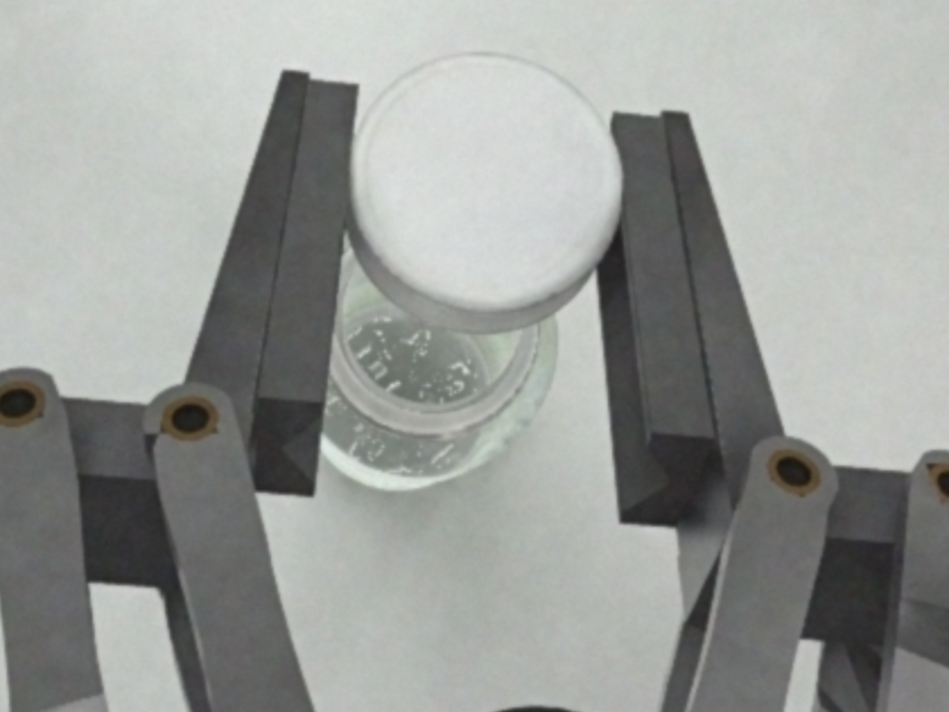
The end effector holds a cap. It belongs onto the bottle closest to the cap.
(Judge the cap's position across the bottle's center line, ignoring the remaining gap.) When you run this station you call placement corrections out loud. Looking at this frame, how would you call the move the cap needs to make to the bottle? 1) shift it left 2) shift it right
1
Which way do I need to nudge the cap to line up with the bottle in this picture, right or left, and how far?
Left, 4.6 mm
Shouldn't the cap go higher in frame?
No
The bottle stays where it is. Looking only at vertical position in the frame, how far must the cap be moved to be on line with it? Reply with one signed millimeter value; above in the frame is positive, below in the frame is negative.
-11.9 mm
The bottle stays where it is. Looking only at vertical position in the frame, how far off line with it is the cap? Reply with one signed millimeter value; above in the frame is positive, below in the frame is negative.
+11.9 mm
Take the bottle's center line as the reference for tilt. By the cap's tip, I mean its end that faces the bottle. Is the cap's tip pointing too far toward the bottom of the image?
Yes
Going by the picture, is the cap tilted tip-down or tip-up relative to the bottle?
tip-down
